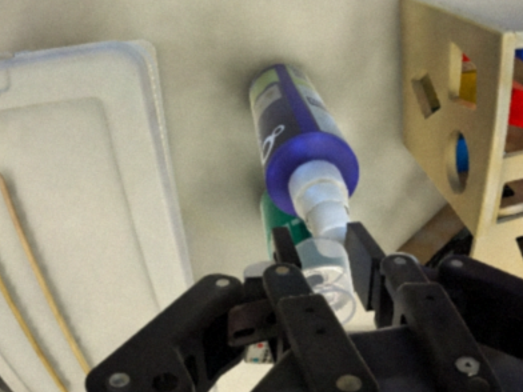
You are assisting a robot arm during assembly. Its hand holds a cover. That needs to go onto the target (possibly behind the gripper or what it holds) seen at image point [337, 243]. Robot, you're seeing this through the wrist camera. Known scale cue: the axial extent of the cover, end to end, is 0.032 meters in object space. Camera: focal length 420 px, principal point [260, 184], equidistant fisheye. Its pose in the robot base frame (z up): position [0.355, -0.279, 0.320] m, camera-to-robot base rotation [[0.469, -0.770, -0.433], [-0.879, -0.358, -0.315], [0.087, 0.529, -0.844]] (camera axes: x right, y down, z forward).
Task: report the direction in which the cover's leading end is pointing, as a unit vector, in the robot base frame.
[-0.13, -0.13, -0.98]
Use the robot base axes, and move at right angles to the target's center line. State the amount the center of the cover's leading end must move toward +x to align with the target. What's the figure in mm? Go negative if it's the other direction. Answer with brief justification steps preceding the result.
Move to the right ≈ 10.4 mm, along [0.73, -0.68, 0.00]
Move further from the camera ≈ -1.6 mm, along [-0.68, -0.73, 0.00]
x: 10.4 × 0.73 + -1.6 × -0.68 = 8.7 mm
Final answer: 8.7
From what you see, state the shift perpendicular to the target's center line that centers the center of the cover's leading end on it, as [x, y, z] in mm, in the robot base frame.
[8.7, -6.0, 0.0]
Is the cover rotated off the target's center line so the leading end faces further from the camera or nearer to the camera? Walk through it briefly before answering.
If it were straight, the cover would be seen about 45° from end-on
It's seen about 34° from end-on
Its rear end leans 45 - 34 = 11° nearer to the camera, so its leading end points further from the camera
Final answer: further
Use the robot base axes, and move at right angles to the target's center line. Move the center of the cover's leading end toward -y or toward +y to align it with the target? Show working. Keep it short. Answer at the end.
Move to the right ≈ 10.4 mm, along [0.73, -0.68, 0.00]
Move further from the camera ≈ -1.6 mm, along [-0.68, -0.73, 0.00]
y: 10.4 × -0.68 + -1.6 × -0.73 = -5.9 mm
Final answer: -y
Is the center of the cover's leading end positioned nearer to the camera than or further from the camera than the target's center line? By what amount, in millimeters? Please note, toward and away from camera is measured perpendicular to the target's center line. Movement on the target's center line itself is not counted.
1.6 mm further
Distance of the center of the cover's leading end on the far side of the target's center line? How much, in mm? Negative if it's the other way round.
1.6
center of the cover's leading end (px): [317, 263]
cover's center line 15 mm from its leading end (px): [323, 284]
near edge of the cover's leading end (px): [308, 237]
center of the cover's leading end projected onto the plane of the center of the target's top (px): [314, 253]
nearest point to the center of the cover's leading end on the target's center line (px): [340, 252]
